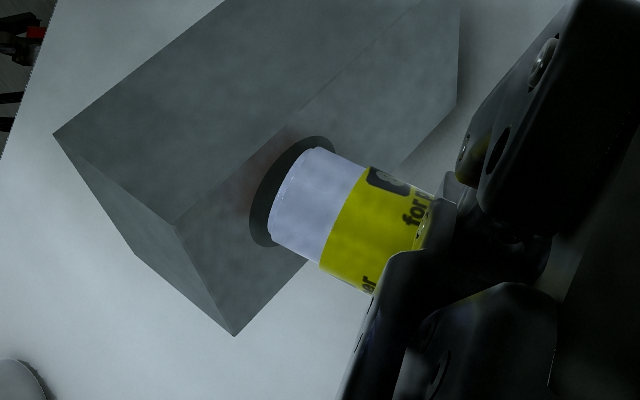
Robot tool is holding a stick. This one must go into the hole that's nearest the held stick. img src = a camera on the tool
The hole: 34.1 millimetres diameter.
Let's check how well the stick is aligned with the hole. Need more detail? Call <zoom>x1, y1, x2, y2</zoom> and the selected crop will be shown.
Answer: <zoom>120, 20, 500, 400</zoom>
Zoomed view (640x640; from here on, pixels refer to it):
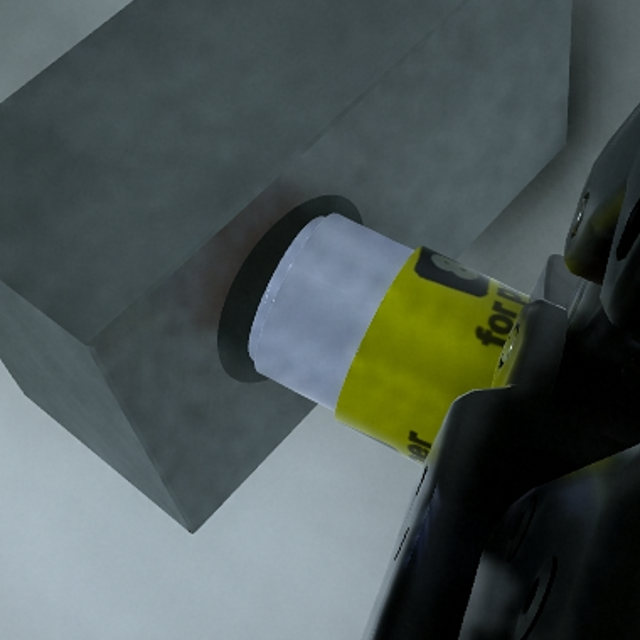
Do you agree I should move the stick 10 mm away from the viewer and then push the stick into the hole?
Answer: Not yet. Tilt the stick's rear end 6° toward the bottom of the picture and 18° toward the viewer, pivoting on its leading end. Then make that move, and push it straight in.
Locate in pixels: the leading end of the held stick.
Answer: [286, 287]
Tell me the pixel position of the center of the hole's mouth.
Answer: [294, 291]
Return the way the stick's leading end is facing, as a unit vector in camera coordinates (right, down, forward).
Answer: [-0.88, -0.44, 0.17]
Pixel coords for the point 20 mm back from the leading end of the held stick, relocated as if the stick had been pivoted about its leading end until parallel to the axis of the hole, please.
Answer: [387, 352]
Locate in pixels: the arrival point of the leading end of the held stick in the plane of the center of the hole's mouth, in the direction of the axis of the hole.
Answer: [266, 274]
